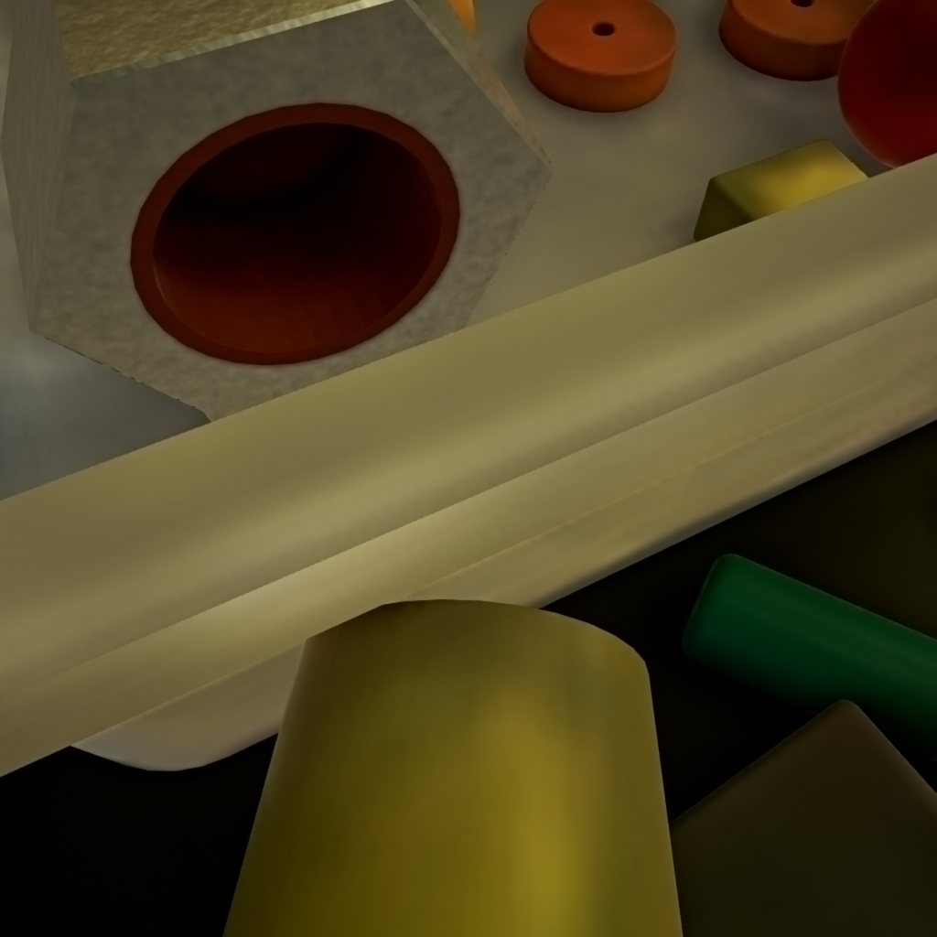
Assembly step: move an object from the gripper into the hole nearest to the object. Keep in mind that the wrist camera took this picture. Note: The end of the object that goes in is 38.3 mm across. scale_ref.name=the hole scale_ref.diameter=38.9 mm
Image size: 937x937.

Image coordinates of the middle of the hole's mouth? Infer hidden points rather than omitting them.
[303, 250]
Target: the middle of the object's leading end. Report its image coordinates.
[473, 673]
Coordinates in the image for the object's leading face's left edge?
[306, 671]
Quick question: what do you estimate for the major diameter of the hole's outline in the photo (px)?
295 px
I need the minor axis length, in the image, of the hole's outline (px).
221 px
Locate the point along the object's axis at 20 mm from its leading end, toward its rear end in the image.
[457, 905]
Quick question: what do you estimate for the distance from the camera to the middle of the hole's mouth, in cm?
13.7 cm
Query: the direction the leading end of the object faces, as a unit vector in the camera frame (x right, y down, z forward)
[0.07, -0.84, 0.54]
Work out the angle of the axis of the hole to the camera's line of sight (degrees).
44°
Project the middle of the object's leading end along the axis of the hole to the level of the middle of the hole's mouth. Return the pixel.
[294, 213]
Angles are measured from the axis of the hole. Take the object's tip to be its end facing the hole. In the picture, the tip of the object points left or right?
right
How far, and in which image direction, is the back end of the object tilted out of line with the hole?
24° to the left
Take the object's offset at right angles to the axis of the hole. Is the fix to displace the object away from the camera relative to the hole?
Yes
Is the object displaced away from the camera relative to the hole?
No
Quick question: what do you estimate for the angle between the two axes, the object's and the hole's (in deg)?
24°
